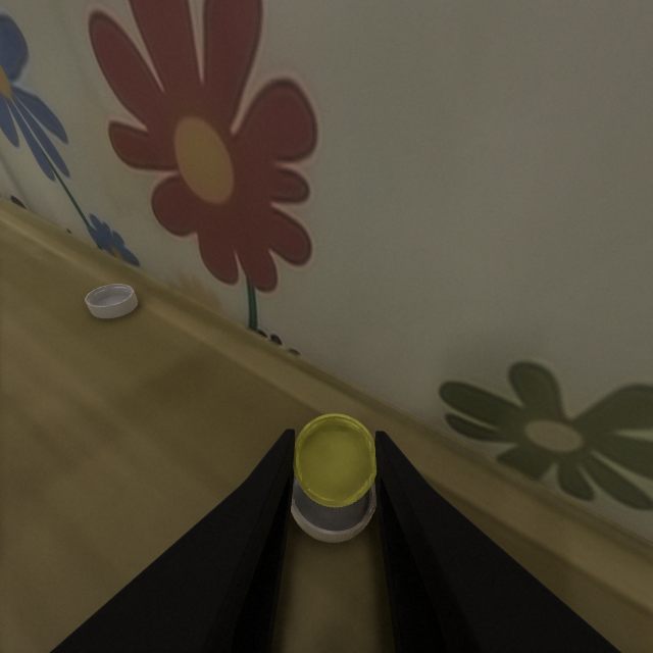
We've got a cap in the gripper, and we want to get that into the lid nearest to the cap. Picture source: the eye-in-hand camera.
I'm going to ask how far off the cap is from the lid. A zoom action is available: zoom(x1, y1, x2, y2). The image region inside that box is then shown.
zoom(220, 370, 450, 600)
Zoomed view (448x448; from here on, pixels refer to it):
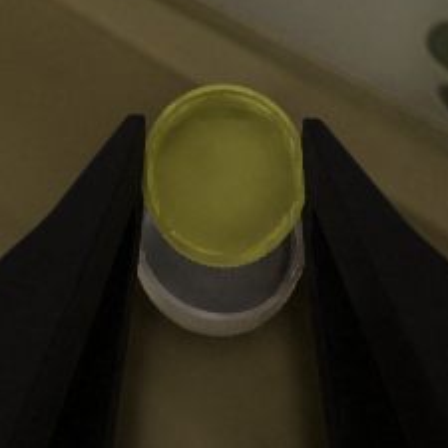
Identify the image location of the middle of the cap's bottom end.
(223, 179)
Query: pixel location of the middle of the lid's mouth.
(221, 215)
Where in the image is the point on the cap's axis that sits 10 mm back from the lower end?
(224, 167)
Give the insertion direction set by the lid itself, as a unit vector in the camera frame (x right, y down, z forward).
[-0.08, 0.77, 0.63]
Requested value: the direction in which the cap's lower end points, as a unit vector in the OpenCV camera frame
[0.00, 0.58, 0.82]
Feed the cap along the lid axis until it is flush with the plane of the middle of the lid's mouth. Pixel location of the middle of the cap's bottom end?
(212, 231)
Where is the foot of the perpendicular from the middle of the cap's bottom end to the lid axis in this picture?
(232, 162)
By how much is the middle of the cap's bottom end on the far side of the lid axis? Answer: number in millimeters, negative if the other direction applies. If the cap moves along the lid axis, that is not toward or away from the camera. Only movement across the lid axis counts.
-4
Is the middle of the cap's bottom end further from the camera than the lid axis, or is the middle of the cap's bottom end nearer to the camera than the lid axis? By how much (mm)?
nearer, 4 mm
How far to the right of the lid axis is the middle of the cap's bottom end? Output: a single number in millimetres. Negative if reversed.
-1
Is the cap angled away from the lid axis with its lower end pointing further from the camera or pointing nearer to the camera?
further
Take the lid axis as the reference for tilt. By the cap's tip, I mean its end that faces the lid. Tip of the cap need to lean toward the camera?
Yes
